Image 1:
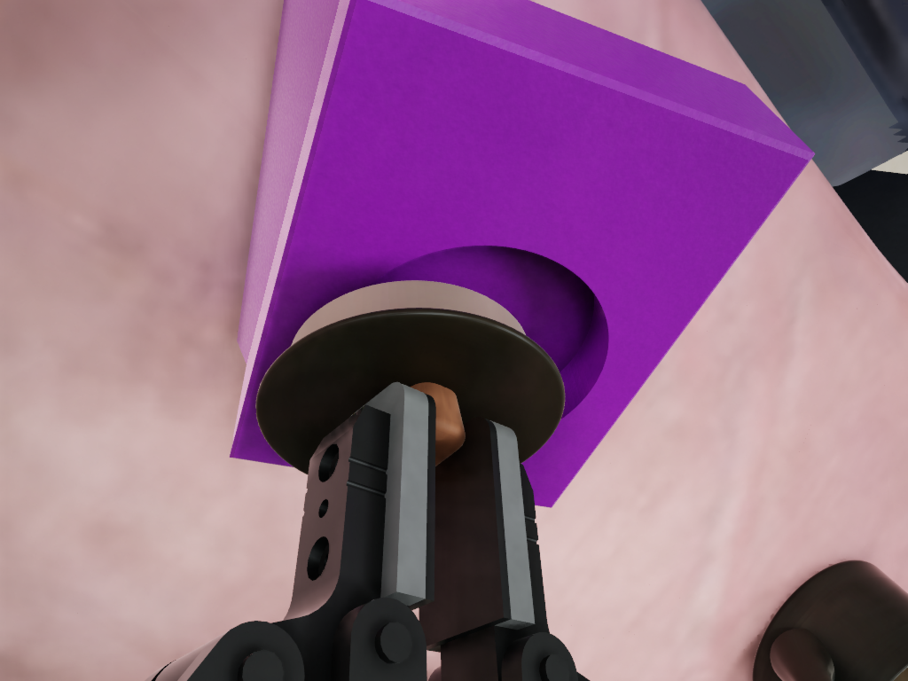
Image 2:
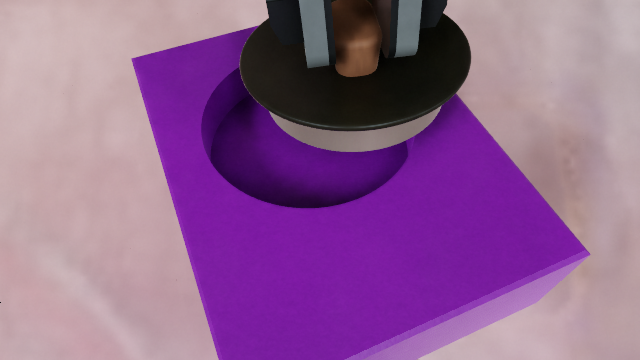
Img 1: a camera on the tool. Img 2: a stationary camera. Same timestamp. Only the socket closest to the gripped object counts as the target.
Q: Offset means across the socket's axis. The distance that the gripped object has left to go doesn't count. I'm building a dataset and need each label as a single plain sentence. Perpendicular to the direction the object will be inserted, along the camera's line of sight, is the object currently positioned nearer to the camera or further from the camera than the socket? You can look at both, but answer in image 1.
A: It is positioned nearer to the camera.

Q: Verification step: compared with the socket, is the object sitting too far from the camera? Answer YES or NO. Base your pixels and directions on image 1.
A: NO

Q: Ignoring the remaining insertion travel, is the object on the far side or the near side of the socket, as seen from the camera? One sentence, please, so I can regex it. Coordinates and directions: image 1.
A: It is on the near side.

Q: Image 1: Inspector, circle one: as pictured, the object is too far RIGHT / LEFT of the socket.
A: Left

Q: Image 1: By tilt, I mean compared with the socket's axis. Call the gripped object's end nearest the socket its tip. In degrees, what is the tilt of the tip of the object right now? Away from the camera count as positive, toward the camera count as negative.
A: -7°

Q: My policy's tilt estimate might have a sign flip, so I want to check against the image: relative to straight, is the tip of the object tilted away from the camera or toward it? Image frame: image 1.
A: The tip is tilted toward the camera.

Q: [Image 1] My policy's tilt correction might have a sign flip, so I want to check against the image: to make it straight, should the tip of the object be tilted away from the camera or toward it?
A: The tip should be tilted away from the camera.
